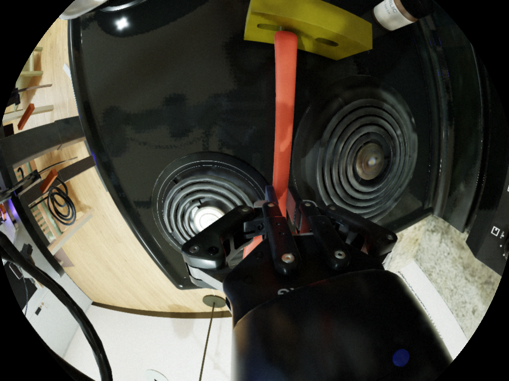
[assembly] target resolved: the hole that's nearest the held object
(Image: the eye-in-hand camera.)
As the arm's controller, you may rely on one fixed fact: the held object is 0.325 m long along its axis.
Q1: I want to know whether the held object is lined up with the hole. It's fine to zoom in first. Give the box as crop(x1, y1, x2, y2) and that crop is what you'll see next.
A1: crop(230, 10, 330, 110)
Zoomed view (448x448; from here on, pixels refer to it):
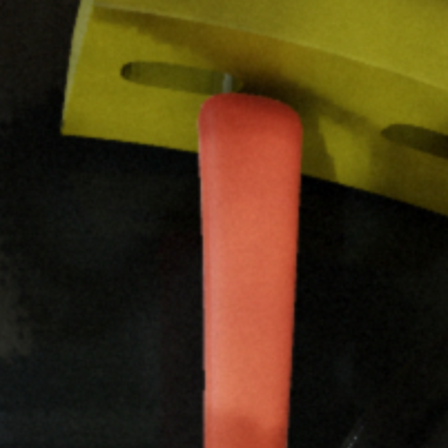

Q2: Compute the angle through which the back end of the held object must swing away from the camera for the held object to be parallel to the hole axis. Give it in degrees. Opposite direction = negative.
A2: 0

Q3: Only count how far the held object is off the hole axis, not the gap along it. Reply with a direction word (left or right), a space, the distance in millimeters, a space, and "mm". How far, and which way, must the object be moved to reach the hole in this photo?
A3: left 13.4 mm

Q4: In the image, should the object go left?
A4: Yes
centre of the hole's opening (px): [181, 78]
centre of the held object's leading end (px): [250, 99]
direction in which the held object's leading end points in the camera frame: [0.02, -0.91, -0.40]
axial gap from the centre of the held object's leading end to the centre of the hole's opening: 3.8 mm
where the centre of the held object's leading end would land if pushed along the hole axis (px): [251, 83]
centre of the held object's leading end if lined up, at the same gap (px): [179, 93]
